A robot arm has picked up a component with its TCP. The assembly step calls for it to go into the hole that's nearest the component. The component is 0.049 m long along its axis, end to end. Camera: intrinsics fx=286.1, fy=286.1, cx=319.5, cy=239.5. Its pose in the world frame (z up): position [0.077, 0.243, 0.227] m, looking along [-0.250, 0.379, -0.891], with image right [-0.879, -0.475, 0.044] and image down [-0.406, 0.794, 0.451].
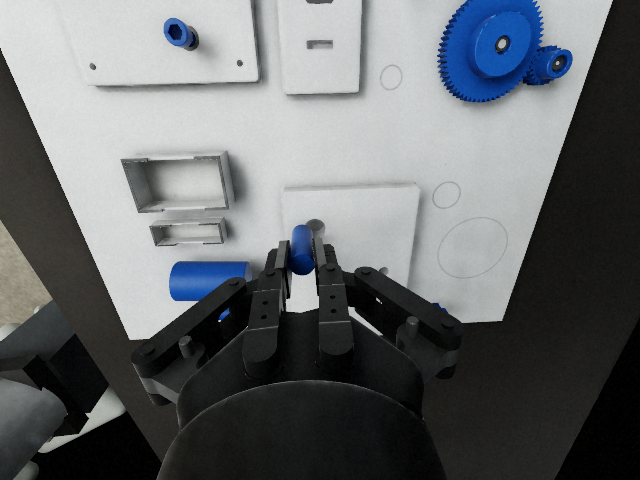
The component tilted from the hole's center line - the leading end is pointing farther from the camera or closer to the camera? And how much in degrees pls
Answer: farther, 2°
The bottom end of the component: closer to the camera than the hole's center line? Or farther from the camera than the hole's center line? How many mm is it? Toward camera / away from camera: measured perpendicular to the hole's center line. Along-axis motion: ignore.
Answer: farther, 2.7 mm
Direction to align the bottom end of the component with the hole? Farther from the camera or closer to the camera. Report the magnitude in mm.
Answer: closer, 2.7 mm
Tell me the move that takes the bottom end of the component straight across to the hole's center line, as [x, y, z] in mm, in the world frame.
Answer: [-7.6, -7.2, 0.0]
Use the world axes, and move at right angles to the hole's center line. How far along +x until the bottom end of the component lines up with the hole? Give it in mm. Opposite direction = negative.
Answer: -7.6
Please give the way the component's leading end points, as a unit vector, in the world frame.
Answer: [-0.01, 0.03, -1.00]
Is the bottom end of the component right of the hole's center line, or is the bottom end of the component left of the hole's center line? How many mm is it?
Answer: left, 10.1 mm
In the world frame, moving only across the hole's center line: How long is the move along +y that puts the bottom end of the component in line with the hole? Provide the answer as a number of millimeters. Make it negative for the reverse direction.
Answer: -7.2
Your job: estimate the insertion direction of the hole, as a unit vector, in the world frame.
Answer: [0.00, 0.00, -1.00]
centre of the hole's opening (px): (314, 228)
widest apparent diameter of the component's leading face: 21 px
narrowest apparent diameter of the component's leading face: 19 px
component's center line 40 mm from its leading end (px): (302, 258)
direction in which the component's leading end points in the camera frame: [-0.05, -0.43, 0.90]
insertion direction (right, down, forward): [-0.04, -0.45, 0.89]
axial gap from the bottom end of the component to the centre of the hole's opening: 2.9 mm
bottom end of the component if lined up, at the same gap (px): (315, 230)
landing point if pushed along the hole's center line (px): (302, 232)
